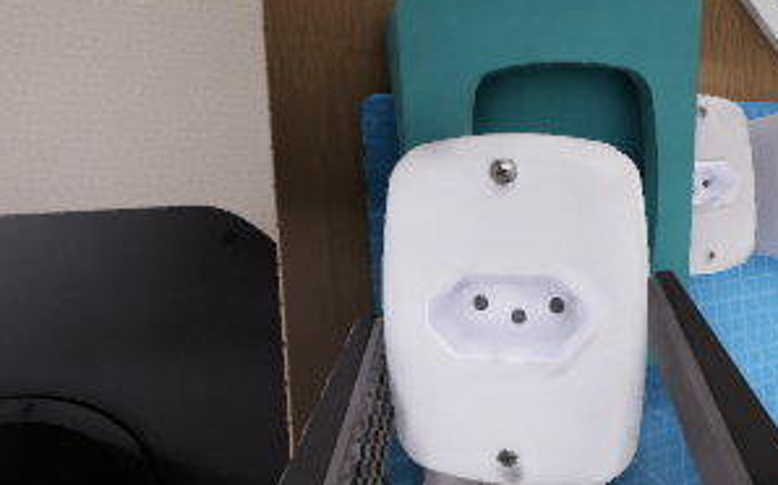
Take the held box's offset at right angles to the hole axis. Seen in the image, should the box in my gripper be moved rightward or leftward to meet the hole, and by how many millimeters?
Rightward, 8 mm
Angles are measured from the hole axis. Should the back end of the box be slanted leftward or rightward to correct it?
It should be slanted rightward.
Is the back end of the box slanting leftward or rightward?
It slants leftward.
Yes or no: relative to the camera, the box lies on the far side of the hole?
Yes
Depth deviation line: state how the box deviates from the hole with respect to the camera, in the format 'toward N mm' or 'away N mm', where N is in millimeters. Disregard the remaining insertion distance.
away 22 mm
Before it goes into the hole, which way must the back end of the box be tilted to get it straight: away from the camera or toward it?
The back end must be tilted 10° away from the camera.
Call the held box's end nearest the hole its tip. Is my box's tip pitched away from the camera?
Yes.
